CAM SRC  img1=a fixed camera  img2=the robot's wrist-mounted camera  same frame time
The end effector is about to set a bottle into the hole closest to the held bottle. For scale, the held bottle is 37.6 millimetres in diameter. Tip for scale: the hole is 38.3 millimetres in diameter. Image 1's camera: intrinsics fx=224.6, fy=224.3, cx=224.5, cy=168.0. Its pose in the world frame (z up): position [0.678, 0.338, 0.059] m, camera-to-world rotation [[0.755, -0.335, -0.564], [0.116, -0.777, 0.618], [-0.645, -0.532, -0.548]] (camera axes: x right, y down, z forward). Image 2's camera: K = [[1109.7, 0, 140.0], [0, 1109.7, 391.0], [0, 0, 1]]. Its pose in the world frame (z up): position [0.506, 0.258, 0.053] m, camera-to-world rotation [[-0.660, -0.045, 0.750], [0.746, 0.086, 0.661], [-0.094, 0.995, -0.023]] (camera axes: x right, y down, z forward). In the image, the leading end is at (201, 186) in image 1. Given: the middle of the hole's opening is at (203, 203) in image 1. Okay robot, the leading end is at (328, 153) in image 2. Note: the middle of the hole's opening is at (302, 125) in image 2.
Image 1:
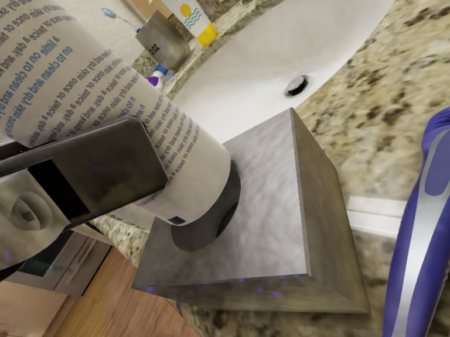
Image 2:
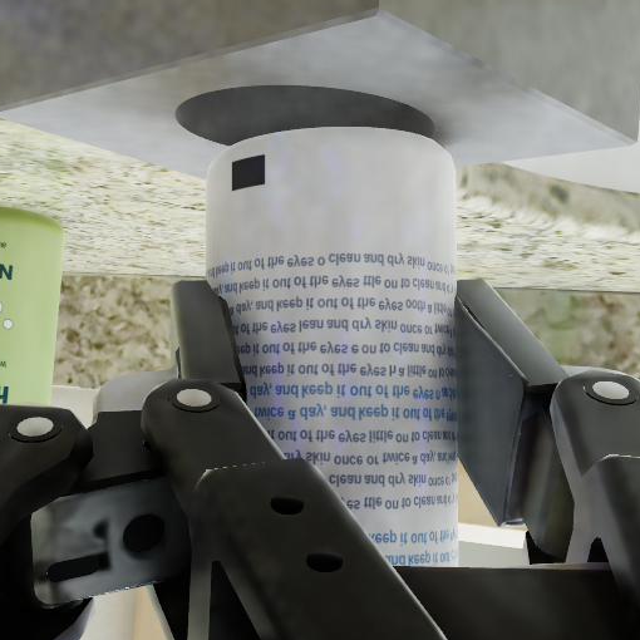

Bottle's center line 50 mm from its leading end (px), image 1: (82, 104)
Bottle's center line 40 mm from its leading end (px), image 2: (328, 414)
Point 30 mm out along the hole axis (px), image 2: (284, 324)
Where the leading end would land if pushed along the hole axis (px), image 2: (329, 136)
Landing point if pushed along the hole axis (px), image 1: (206, 189)

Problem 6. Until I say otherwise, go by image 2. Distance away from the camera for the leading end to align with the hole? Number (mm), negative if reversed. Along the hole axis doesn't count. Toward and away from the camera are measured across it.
-5.2

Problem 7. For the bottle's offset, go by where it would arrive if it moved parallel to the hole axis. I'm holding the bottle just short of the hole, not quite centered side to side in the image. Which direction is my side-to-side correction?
Leftward.

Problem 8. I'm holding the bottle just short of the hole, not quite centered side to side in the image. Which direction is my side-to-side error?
Rightward.

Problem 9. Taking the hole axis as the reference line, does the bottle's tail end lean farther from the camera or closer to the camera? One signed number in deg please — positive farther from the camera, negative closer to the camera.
0

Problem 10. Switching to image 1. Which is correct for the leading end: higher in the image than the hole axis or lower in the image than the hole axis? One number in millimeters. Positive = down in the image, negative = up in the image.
-5.5

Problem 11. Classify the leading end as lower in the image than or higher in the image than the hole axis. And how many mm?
Higher, 5.5 mm
